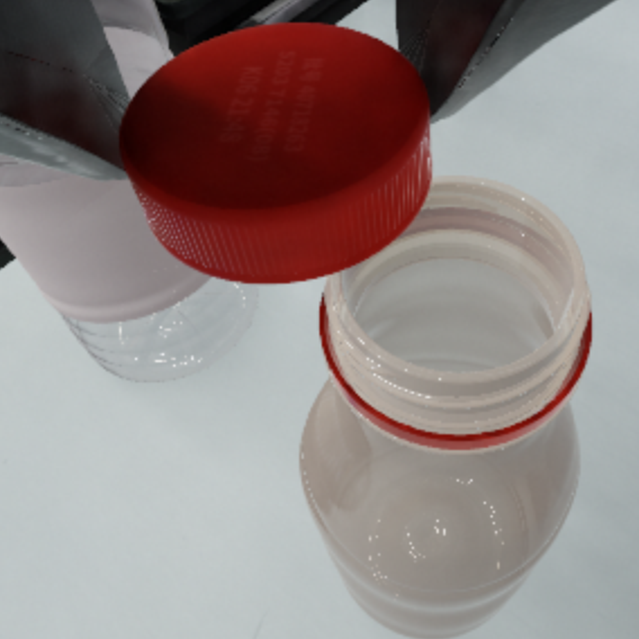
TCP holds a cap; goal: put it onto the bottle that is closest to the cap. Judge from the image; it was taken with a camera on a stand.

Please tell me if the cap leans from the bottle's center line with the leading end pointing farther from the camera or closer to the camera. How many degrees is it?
Closer, 4°
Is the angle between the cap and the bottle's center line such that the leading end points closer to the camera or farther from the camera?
Closer
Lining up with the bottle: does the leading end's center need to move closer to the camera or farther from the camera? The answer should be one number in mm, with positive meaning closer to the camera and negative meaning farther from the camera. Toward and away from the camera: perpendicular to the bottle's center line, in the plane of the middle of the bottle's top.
+14.7
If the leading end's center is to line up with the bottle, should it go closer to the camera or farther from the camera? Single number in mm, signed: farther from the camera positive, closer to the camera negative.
-14.7
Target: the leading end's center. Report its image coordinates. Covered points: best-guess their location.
[288, 172]
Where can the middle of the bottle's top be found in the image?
[456, 266]
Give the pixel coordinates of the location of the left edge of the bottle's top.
[328, 279]
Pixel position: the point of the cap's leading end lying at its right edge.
[431, 157]
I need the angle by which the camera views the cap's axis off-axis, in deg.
49°
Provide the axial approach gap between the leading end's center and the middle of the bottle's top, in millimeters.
6.2 mm
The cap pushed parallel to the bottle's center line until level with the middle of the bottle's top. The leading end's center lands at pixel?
[295, 201]
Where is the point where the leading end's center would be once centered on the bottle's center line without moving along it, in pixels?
[458, 238]
